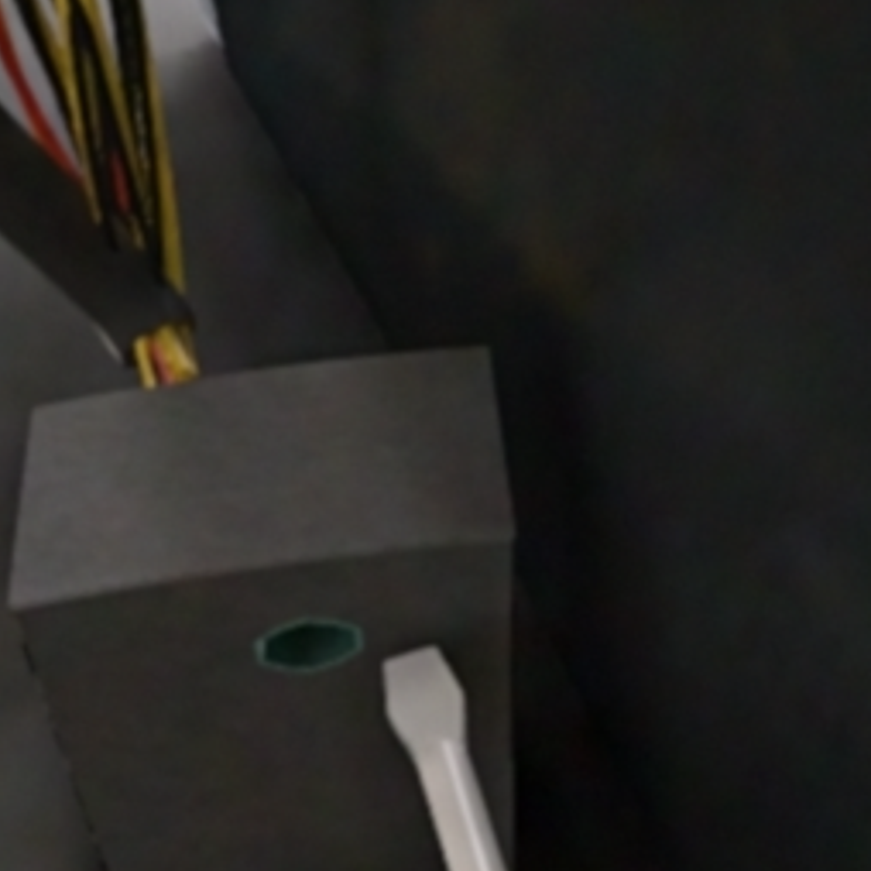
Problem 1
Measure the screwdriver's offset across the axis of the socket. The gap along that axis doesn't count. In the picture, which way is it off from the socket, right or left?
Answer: right

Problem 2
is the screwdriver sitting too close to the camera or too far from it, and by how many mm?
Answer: too far from the camera, 0.8 mm

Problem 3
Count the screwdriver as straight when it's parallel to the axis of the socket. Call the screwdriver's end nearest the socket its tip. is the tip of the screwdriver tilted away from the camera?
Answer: no

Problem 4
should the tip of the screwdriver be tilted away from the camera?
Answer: yes

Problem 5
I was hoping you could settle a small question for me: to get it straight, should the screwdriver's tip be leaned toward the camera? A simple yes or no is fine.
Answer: No

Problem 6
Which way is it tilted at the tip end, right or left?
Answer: left
